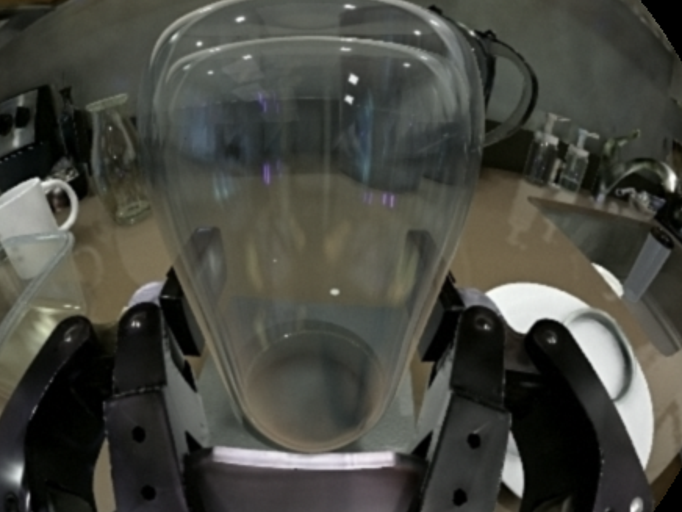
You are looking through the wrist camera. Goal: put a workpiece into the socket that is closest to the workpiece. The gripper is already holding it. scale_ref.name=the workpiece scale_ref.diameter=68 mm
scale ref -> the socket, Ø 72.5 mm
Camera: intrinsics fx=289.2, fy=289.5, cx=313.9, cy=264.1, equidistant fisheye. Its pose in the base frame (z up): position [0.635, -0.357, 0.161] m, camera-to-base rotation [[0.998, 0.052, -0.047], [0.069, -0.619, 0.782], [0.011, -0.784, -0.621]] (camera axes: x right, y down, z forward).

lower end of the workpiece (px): (313, 385)
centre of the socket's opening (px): (306, 378)
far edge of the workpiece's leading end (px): (312, 329)
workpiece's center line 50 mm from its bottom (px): (312, 309)
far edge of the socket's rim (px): (306, 319)
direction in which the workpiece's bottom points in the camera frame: [0.00, 0.78, 0.63]
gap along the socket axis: 2.3 mm
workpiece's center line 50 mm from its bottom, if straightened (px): (314, 309)
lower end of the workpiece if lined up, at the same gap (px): (306, 376)
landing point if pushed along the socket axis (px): (313, 387)
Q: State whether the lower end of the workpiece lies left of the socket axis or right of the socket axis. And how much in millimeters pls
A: right, 3.1 mm
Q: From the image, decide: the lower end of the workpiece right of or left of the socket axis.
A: right
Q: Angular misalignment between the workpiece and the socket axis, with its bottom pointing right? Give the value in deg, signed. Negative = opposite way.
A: 1
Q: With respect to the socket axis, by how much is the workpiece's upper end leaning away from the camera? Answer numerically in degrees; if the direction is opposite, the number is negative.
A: 0
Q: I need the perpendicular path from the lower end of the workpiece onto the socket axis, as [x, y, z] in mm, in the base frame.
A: [-3.5, 4.3, 0.0]
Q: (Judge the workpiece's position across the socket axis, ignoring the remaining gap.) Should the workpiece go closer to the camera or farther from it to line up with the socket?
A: Farther
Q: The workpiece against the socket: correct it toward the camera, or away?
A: away
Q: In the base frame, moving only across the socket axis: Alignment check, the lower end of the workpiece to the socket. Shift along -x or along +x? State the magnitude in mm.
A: -x, 3.5 mm
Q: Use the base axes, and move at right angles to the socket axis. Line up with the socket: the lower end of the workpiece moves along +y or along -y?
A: +y
